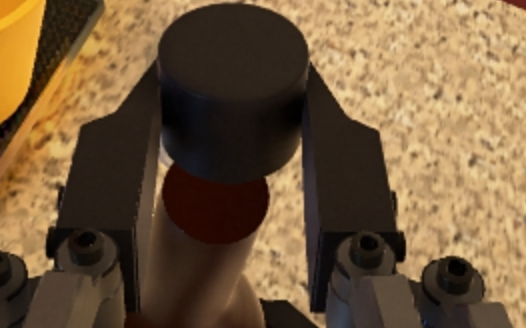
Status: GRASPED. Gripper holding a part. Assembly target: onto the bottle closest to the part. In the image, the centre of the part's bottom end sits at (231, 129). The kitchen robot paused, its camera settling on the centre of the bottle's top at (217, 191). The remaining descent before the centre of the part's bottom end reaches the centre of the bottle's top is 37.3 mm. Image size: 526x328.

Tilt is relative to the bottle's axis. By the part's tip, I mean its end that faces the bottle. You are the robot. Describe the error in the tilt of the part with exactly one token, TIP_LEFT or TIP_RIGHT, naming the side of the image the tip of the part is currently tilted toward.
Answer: TIP_RIGHT

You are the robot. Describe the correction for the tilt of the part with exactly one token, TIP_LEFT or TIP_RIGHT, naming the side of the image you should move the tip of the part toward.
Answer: TIP_LEFT

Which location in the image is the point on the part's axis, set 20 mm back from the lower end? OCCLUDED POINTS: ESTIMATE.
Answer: (233, 60)

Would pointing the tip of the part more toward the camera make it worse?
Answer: Yes

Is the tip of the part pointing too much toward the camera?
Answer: Yes

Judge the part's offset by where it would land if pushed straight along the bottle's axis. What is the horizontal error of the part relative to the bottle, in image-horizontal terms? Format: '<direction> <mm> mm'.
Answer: left 2 mm

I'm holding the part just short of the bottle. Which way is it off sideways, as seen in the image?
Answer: Left.

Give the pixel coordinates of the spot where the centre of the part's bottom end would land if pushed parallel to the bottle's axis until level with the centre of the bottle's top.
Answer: (205, 203)

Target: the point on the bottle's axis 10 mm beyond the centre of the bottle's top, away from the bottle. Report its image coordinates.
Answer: (223, 173)

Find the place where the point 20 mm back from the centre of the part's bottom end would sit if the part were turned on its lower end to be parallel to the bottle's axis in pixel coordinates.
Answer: (248, 79)

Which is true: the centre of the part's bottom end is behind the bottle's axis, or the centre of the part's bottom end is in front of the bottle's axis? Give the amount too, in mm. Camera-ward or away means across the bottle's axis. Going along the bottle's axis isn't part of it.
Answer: In front, 4 mm
